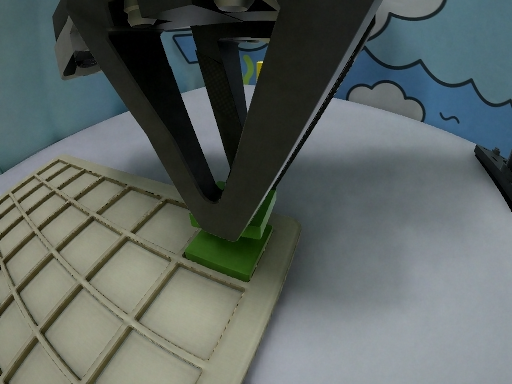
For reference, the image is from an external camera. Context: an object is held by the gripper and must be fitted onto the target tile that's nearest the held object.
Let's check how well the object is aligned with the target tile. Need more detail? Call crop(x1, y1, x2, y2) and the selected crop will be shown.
crop(170, 170, 330, 330)
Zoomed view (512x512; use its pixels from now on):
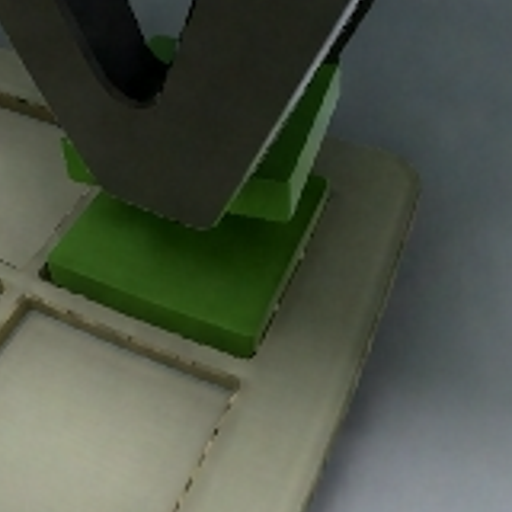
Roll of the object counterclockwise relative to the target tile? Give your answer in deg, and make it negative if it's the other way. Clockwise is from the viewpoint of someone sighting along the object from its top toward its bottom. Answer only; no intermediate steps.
5
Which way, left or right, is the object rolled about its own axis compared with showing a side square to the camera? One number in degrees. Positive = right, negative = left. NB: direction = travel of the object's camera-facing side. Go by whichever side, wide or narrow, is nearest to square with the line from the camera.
-22
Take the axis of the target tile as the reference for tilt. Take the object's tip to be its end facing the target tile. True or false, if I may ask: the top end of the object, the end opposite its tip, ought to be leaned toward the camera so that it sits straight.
True
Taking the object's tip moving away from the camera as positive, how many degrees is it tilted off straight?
-5°
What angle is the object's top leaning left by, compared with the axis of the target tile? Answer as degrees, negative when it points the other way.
2
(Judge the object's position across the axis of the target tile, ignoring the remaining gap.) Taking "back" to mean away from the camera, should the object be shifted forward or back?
forward
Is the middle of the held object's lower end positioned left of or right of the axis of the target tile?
Right
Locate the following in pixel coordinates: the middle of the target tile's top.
[193, 218]
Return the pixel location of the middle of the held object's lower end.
[212, 135]
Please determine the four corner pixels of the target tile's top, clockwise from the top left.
[150, 126], [332, 177], [253, 339], [42, 259]
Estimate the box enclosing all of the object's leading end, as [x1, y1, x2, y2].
[66, 68, 340, 224]
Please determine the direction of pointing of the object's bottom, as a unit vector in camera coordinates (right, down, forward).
[0.02, 0.86, 0.50]
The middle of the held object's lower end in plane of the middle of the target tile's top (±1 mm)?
No
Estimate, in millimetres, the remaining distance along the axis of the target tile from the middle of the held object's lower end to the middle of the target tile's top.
6.7 mm
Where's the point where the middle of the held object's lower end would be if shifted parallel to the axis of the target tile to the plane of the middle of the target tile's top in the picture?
[214, 176]
